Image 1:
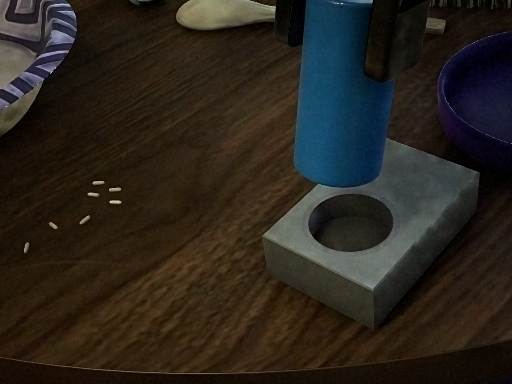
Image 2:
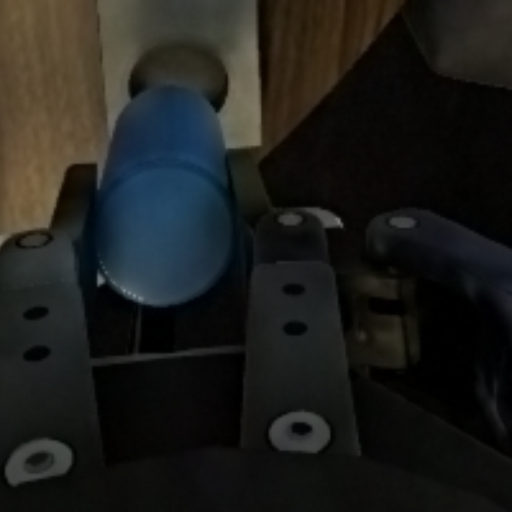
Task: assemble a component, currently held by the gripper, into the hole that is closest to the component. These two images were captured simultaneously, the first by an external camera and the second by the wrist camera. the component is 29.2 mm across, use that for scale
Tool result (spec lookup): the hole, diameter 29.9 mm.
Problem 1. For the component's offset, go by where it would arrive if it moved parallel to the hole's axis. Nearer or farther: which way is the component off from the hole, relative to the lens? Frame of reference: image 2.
Farther
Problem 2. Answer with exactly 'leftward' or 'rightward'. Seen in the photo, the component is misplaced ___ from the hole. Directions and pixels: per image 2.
leftward
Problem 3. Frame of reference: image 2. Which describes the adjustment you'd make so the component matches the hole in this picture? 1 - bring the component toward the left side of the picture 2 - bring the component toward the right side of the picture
2
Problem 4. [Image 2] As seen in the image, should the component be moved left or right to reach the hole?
Right
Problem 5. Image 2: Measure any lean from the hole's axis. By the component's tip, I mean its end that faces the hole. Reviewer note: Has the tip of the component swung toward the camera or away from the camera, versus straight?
The tip has swung 12.4° away from the camera.
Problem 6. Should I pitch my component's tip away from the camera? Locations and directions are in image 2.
No.
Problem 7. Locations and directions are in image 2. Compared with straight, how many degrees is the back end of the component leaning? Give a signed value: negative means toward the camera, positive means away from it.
-12.4°
